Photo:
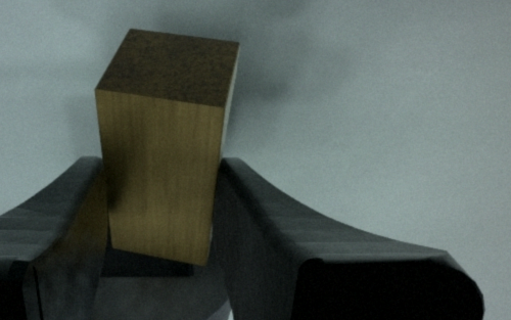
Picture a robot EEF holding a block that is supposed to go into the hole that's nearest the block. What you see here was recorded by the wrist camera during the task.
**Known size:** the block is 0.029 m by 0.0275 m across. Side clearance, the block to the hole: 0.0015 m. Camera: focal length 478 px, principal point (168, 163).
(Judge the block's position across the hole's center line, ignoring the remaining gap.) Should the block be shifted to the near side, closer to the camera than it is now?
Yes

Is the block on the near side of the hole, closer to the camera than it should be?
No

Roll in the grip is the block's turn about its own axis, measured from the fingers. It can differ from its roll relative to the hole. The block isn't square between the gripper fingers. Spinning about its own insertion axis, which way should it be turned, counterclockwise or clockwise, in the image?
counterclockwise

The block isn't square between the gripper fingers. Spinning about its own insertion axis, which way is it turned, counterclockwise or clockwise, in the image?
clockwise

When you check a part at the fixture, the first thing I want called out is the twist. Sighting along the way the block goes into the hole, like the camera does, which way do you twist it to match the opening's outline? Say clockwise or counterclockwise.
counterclockwise

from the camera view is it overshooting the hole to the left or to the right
to the right

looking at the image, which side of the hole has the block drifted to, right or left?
right

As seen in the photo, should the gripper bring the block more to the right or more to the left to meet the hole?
It should bring it more to the left.

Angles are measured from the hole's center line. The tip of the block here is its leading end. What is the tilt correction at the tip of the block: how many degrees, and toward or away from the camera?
6° away from the camera

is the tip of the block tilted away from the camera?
no
